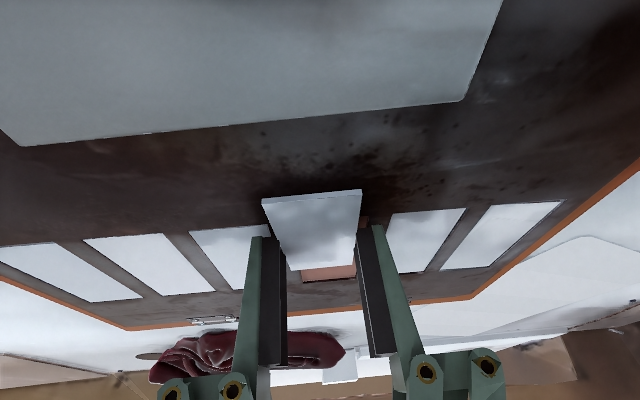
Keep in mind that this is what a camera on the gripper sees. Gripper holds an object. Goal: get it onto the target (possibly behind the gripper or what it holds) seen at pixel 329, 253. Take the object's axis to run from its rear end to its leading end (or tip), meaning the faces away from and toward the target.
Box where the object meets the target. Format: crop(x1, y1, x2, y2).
crop(90, 10, 430, 350)
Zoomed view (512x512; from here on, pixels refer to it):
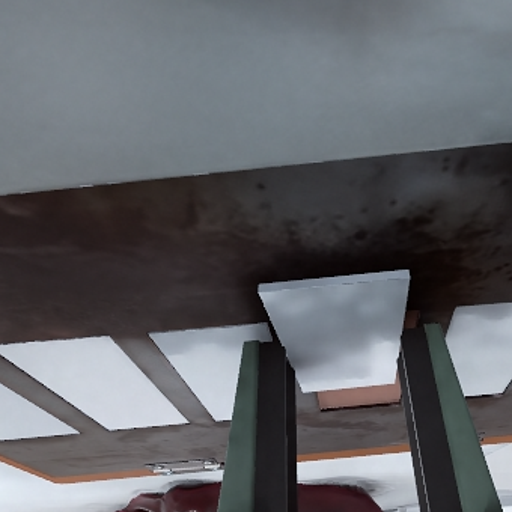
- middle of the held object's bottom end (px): (342, 342)
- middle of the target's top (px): (360, 365)
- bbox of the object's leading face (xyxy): [258, 269, 408, 386]
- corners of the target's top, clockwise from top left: (300, 313), (420, 303), (400, 401), (319, 408)
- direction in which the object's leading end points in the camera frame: [-0.09, -0.85, 0.52]
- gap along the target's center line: 6 mm
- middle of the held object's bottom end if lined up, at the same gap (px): (362, 380)
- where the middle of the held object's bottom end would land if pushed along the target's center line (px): (341, 326)
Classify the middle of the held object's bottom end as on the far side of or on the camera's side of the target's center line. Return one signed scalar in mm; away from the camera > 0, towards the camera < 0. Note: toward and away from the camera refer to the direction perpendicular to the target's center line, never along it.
-29
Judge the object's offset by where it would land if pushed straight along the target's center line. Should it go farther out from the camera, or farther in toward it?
Farther out from the camera, 29 mm.
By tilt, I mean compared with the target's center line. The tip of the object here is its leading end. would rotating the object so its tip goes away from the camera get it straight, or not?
yes
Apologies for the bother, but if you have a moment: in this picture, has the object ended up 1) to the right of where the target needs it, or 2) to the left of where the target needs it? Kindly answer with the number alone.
2
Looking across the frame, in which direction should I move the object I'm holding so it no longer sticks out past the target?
To the right.
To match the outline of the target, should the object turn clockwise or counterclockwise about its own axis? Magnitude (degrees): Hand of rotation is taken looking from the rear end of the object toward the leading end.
2.0 degrees clockwise
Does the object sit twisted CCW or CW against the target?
It sits twisted 2.0° CCW.
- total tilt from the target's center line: 5.2 degrees
